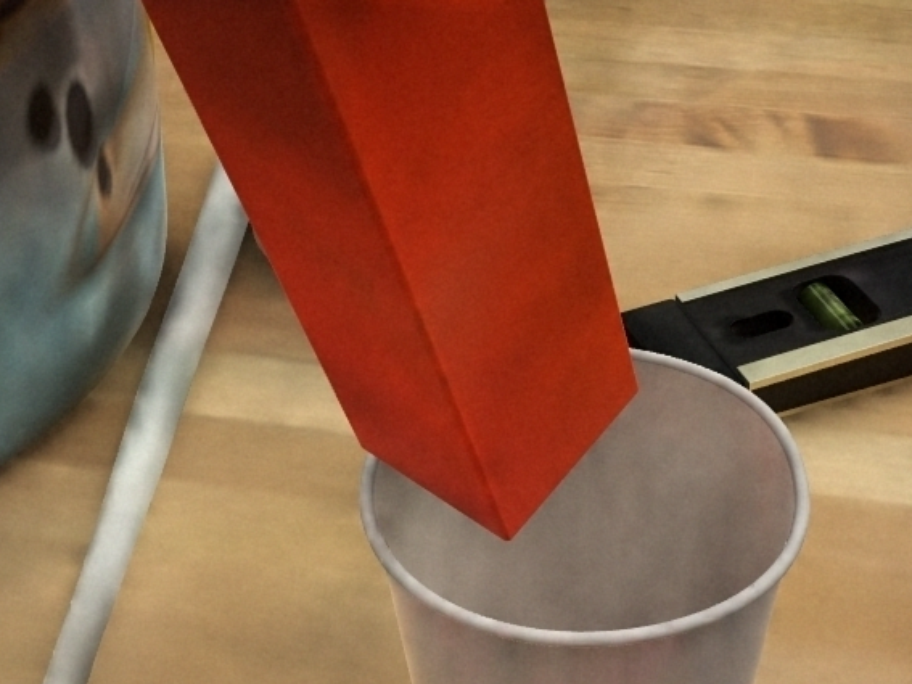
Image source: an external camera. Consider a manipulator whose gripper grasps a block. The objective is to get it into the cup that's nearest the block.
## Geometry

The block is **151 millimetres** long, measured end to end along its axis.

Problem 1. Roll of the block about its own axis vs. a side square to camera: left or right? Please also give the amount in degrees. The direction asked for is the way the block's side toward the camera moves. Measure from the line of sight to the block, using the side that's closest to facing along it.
33° right
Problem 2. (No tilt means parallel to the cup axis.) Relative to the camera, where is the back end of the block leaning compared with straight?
Toward the camera
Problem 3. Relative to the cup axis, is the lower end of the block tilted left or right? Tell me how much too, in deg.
10° right
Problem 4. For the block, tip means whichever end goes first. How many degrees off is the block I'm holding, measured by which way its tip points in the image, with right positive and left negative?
10°
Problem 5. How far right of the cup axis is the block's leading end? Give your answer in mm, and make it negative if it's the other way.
-15
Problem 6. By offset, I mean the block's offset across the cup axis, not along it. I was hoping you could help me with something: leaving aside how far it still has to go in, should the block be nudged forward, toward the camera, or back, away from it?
forward
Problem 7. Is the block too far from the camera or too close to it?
Too far from the camera, by 6 mm.
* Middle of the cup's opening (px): (583, 478)
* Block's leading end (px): (499, 419)
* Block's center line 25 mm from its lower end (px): (469, 339)
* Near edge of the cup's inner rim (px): (590, 633)
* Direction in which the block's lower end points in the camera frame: [0.23, 0.55, 0.81]
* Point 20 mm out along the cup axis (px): (584, 389)
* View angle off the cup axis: 49°
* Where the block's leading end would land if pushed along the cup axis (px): (500, 455)
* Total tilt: 20°
